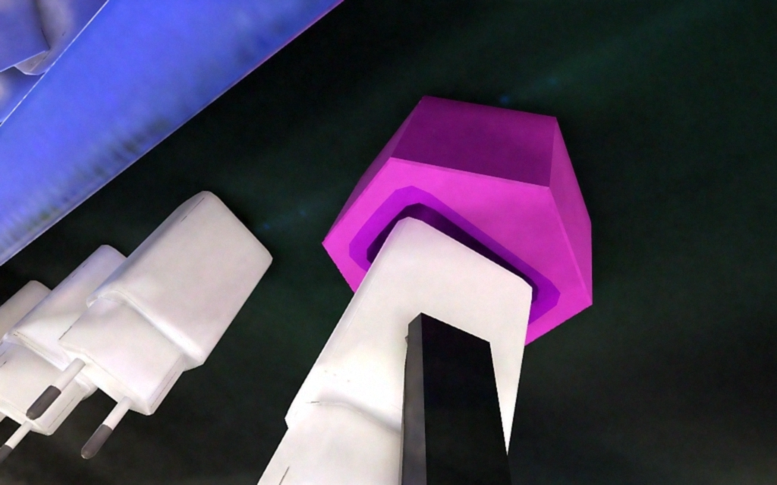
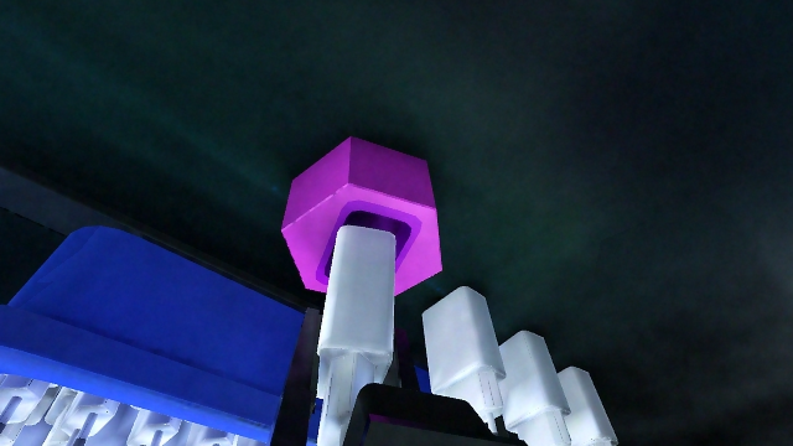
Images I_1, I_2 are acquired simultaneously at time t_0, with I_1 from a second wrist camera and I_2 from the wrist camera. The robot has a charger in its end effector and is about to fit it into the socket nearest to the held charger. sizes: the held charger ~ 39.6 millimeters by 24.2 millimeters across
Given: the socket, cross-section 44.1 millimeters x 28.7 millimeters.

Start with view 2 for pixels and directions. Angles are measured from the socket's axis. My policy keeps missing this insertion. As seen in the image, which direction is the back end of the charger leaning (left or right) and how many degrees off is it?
Left, 3.9 degrees
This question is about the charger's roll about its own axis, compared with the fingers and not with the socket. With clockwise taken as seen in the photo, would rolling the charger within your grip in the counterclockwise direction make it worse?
Yes
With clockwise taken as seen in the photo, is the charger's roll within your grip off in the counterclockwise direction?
Yes
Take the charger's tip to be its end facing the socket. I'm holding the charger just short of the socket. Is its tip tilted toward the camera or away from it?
Toward the camera.
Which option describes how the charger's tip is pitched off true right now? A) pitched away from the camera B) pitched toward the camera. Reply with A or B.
B
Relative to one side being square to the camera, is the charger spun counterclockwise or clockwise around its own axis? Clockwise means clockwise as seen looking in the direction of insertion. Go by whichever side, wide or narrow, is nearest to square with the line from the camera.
clockwise
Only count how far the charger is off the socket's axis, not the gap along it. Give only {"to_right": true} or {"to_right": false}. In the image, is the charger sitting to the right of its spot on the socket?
{"to_right": false}
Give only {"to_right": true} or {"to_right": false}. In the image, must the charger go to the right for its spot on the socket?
{"to_right": true}
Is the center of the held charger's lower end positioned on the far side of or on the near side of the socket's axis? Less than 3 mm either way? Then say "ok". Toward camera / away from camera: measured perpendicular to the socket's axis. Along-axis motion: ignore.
ok
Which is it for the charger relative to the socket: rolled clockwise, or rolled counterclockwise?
counterclockwise
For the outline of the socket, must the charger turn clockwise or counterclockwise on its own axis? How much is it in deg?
9.8° clockwise
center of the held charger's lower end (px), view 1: (450, 277)
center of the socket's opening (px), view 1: (450, 273)
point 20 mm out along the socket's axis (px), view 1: (434, 327)
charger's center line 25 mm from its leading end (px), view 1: (426, 343)
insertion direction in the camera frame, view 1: [0.27, -0.61, 0.74]
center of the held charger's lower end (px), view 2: (361, 258)
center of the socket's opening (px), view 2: (366, 252)
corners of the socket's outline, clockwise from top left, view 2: (350, 206), (416, 224), (379, 290), (320, 277)
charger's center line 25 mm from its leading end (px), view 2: (356, 306)
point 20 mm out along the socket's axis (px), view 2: (366, 287)
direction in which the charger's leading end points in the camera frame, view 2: [0.02, -0.69, 0.72]
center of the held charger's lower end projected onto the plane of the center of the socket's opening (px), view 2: (361, 252)
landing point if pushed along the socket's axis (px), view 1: (453, 269)
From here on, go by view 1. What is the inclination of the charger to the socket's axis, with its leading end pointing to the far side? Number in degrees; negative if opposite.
4.2
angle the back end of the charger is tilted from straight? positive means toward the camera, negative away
+4.2°
